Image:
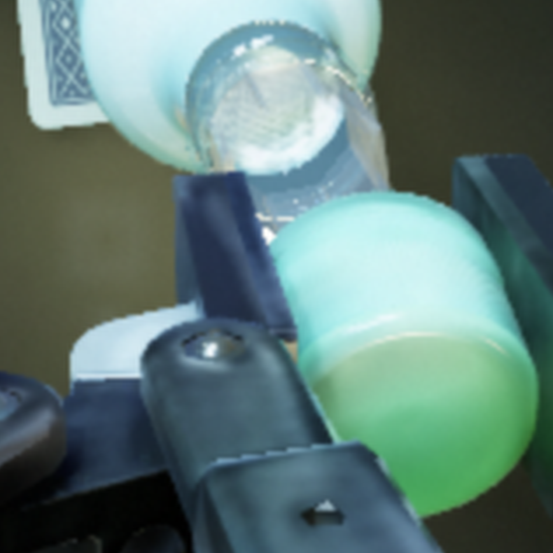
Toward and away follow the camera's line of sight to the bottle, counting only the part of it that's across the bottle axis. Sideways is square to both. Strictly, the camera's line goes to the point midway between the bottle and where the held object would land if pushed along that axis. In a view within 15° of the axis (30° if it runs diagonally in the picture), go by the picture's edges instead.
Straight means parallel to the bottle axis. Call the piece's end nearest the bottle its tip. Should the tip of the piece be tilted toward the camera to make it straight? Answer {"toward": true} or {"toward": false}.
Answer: {"toward": false}
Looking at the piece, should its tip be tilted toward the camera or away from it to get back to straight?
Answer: away
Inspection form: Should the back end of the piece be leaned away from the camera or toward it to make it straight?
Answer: The back end should be leaned 9° toward the camera.
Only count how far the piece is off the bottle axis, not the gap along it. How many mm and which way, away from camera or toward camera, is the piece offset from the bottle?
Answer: 1.7 mm away from the camera.
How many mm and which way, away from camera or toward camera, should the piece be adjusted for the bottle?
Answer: 1.7 mm toward the camera.
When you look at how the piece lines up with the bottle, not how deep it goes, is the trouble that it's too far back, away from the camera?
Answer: Yes
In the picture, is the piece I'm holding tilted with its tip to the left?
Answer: No
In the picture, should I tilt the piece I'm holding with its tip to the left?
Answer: Yes
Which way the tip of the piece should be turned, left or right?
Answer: It should be turned to the left.
